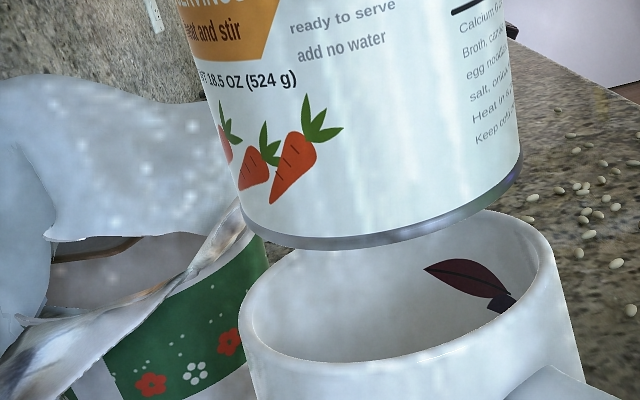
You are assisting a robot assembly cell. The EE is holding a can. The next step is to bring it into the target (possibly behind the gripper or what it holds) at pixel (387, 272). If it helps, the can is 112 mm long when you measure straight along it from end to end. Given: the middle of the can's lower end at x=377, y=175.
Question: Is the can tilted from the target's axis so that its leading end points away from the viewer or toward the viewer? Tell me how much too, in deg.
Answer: Away, 6°
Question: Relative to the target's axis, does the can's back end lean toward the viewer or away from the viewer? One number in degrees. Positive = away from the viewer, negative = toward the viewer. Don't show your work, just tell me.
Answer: -6
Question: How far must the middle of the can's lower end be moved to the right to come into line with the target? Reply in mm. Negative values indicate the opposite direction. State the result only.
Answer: -4
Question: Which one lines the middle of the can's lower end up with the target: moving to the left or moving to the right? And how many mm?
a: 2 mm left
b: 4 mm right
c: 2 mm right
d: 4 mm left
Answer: d
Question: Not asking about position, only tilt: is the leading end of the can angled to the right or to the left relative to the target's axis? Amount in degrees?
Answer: Left, 2°
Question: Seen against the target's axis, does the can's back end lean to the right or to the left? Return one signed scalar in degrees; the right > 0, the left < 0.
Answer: 2
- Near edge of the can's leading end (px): x=396, y=243
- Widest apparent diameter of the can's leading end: 286 px
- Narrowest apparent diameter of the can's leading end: 118 px
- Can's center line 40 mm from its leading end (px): x=345, y=28
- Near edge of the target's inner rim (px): x=407, y=353
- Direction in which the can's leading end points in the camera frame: [0.23, 0.88, 0.42]
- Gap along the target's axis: 28 mm
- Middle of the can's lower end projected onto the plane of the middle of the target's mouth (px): x=401, y=268
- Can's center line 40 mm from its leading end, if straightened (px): x=340, y=27
